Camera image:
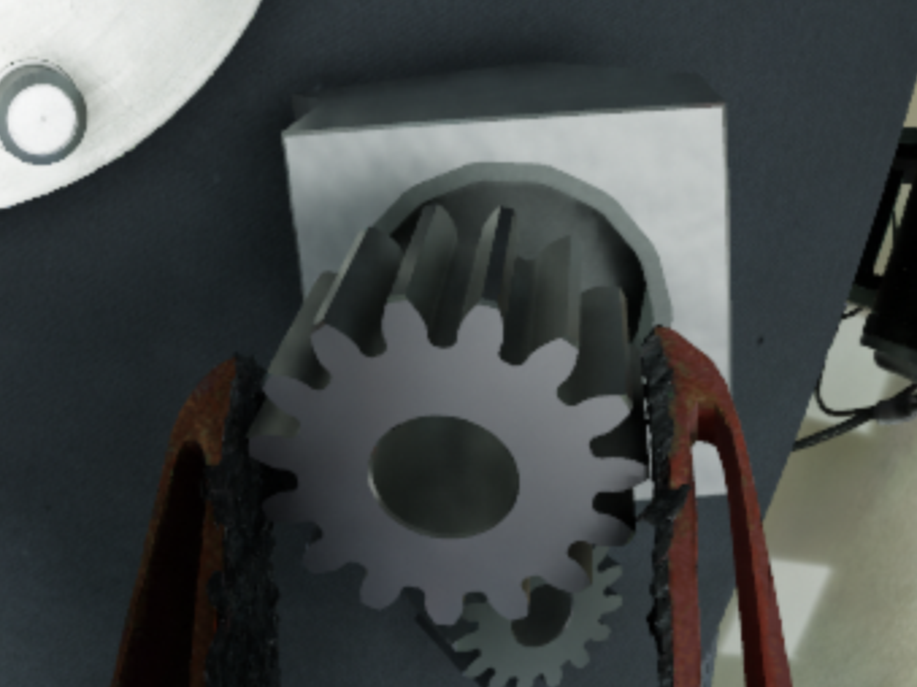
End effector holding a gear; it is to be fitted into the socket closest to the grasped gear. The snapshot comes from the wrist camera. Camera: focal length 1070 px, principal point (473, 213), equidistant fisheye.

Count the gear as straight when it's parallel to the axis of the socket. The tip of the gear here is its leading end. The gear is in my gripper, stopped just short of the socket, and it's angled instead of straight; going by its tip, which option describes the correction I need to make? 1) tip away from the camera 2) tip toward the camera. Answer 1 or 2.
1

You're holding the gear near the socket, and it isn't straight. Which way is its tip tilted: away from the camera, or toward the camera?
toward

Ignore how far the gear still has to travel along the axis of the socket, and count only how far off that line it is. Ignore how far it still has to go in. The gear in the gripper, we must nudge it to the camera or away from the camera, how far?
Away from the camera, 4.6 mm.

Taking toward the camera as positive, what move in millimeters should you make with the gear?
-4.6 mm

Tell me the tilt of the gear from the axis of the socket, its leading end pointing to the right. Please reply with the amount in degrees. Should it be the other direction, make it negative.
0
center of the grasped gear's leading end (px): (468, 361)
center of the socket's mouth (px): (506, 323)
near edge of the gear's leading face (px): (493, 203)
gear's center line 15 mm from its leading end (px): (454, 426)
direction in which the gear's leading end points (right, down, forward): [0.10, -0.36, 0.93]
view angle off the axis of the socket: 21°
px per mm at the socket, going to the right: 6.7
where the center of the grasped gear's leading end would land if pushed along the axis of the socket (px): (483, 289)
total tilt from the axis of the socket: 7°
